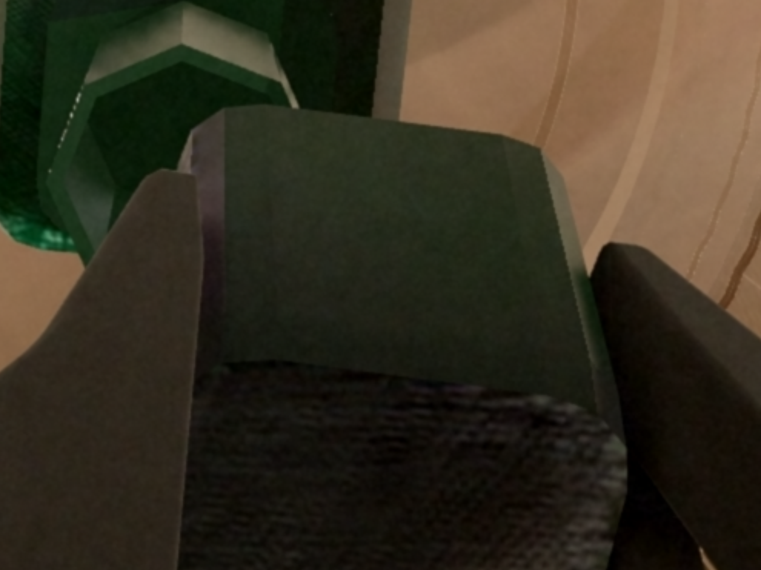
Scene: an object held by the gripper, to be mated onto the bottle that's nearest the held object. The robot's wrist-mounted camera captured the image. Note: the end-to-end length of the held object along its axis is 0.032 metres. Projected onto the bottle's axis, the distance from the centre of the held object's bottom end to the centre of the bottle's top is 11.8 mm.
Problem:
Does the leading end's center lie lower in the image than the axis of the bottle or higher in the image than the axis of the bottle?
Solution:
Lower

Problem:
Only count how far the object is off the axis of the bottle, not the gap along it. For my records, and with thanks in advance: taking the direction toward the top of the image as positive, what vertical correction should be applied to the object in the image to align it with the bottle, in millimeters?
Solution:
+5 mm

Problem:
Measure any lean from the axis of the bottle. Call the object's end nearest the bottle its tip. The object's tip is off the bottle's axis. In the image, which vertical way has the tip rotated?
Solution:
Up

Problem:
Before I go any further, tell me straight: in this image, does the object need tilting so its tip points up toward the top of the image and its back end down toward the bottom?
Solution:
No

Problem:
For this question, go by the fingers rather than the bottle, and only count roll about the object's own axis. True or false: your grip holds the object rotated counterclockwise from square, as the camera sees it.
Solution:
True

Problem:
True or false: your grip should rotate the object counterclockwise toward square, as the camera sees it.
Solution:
False

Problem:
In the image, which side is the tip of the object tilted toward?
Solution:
Right
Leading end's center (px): (354, 280)
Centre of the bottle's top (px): (184, 180)
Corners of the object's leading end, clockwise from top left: (187, 94), (580, 144), (508, 452), (147, 404)
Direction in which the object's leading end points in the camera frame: [0.08, -0.39, 0.92]
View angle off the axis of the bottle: 13 degrees
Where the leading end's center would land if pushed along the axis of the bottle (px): (341, 240)
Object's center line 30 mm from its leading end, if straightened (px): (400, 421)
